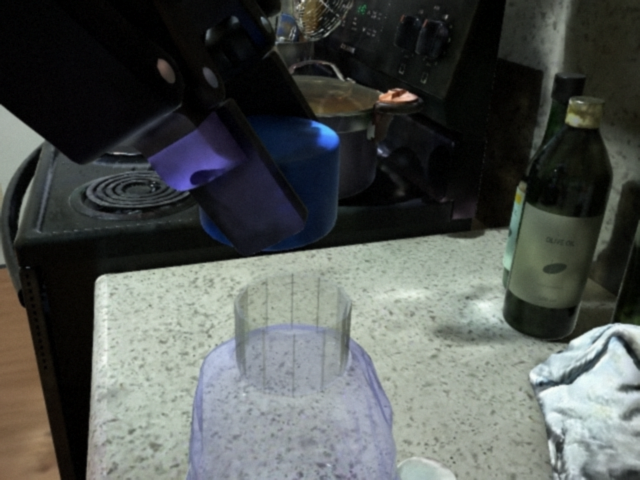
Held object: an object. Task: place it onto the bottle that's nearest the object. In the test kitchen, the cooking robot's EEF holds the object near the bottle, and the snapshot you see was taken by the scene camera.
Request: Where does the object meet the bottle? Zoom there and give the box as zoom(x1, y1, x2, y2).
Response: zoom(120, 100, 420, 400)
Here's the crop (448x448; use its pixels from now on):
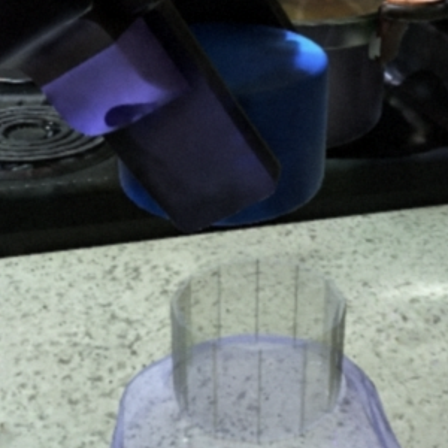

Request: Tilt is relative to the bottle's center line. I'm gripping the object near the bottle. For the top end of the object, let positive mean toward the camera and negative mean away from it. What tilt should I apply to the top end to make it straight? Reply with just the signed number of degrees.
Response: -4.2

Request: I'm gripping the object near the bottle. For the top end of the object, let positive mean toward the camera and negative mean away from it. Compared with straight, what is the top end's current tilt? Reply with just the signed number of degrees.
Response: 4.2

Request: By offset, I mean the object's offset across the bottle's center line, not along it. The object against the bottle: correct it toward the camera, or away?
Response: toward the camera

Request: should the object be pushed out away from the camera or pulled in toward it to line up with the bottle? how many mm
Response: pulled in toward the camera, 12.6 mm

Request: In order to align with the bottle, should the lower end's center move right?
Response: yes

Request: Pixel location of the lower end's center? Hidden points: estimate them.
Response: (222, 177)

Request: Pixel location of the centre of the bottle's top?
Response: (258, 300)

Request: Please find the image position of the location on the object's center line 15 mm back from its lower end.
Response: (221, 110)

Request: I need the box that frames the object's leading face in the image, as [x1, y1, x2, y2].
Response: [119, 134, 322, 228]

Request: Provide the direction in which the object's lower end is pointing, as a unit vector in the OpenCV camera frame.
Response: [-0.03, 0.87, 0.50]

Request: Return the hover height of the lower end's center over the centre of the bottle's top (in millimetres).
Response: 22.1

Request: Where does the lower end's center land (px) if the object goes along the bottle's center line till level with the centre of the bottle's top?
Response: (222, 269)

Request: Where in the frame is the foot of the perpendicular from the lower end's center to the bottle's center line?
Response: (260, 203)

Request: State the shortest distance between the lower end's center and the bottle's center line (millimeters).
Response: 14.8
